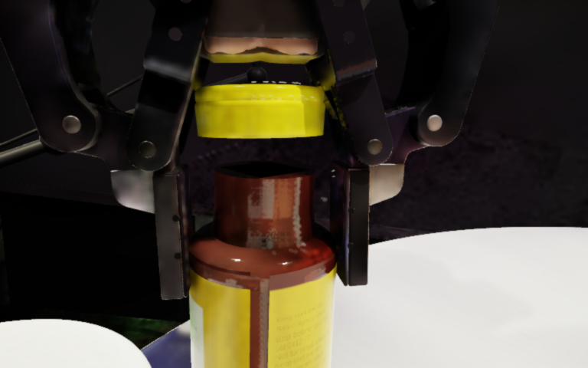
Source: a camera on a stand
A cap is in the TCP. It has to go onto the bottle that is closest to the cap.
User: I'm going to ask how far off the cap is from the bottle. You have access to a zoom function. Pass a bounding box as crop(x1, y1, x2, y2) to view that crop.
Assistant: crop(130, 30, 360, 260)
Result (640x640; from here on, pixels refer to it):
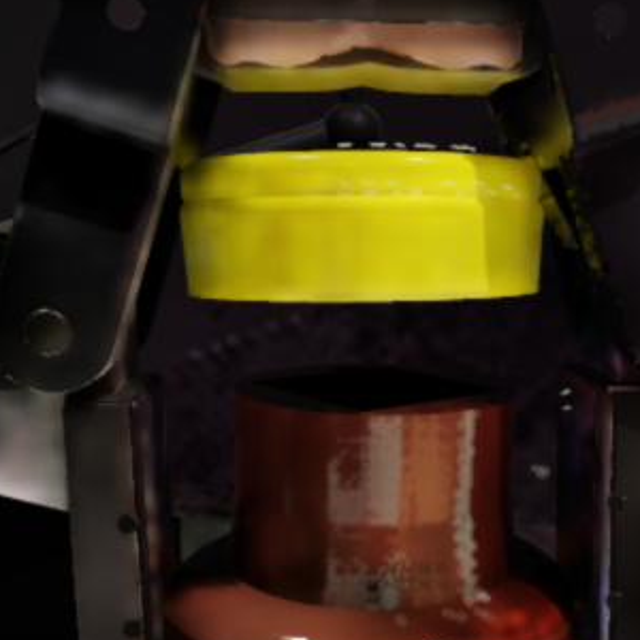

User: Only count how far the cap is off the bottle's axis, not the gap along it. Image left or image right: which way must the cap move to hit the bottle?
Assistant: Image right

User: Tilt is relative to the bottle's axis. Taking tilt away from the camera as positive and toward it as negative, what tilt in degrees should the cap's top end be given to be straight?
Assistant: -2°

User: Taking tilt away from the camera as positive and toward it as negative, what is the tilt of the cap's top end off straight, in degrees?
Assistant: +2°

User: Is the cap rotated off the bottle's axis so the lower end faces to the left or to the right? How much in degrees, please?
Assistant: 2° right

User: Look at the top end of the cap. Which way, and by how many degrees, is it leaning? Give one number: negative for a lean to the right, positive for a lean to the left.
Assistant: +2°
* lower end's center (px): [365, 291]
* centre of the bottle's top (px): [376, 386]
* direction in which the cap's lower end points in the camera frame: [0.01, 0.98, 0.18]
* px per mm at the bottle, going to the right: 8.7
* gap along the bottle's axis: 10.8 mm
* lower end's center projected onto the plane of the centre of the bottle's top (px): [364, 384]
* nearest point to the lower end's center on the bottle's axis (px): [377, 292]
